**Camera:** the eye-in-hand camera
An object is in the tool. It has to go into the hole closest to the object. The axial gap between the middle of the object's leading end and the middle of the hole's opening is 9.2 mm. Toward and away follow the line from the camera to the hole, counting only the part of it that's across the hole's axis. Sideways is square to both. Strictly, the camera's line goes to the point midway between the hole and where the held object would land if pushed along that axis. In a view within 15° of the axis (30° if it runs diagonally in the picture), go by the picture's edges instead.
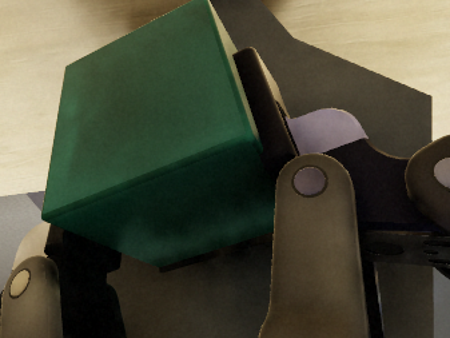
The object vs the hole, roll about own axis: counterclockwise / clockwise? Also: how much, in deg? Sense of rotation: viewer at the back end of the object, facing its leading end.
Counterclockwise, 1°

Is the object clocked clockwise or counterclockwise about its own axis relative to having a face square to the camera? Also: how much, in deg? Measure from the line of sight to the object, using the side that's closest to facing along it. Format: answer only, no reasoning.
Clockwise, 29°

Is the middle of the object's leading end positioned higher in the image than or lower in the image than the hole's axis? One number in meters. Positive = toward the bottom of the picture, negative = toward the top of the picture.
0.0002

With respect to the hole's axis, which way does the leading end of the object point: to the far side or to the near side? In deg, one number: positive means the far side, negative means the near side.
0

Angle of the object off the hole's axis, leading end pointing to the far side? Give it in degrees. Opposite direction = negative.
0

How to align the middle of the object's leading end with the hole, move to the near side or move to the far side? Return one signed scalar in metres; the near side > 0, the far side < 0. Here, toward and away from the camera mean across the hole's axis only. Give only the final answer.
-0.0043

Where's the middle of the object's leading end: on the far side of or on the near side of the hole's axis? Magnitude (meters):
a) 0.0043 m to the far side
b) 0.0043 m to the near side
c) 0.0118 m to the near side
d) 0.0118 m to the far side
b

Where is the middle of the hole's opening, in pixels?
(217, 174)

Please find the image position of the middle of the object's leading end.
(214, 172)

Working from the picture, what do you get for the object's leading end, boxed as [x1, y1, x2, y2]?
[148, 91, 311, 270]

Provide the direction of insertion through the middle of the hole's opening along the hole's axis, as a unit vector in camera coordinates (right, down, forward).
[0.45, 0.57, 0.69]

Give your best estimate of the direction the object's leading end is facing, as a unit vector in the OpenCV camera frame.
[0.45, 0.57, 0.69]

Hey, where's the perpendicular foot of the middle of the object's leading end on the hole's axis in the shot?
(207, 164)

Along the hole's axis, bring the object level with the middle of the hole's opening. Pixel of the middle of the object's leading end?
(224, 182)
